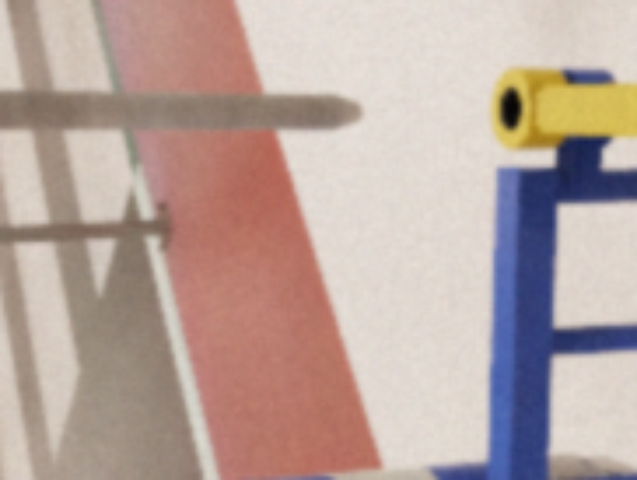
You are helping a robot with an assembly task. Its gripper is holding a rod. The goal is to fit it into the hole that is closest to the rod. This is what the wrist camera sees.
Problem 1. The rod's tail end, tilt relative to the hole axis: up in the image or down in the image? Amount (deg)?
Up, 1°

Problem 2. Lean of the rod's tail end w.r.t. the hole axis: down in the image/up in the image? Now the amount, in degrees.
Up, 1°

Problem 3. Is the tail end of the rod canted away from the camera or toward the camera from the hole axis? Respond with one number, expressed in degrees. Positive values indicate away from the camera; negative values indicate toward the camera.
-13

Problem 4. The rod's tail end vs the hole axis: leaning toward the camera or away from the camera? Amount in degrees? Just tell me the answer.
Toward, 13°

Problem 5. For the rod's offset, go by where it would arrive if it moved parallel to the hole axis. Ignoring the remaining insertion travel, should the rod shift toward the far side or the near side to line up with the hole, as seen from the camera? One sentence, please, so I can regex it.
It should shift toward the near side.
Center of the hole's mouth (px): [510, 109]
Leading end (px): [356, 112]
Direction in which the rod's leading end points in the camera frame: [0.86, -0.06, 0.51]
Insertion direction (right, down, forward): [0.95, -0.04, 0.30]
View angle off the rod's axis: 53°
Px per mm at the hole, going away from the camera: 2.9
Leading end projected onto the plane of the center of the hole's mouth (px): [484, 111]
